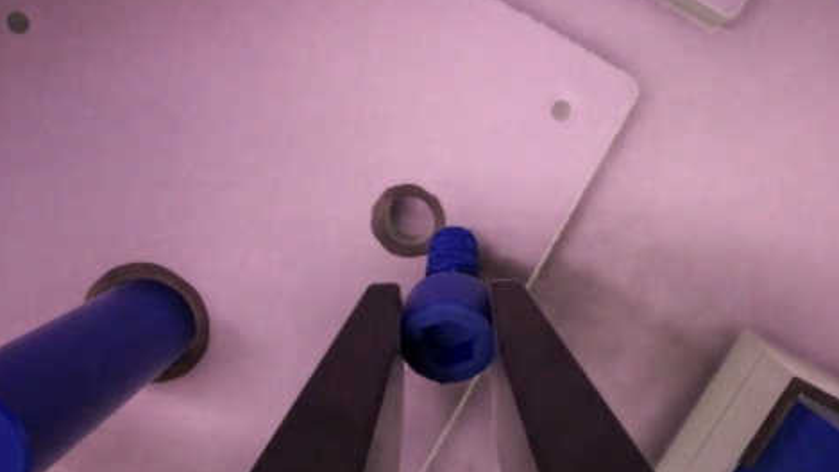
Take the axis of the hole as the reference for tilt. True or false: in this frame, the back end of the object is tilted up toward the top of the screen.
False

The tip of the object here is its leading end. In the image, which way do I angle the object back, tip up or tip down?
Tip down

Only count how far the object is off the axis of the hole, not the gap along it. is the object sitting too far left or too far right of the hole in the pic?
too far right

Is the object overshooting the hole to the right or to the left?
right

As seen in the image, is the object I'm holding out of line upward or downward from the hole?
downward

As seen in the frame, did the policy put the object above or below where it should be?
Below
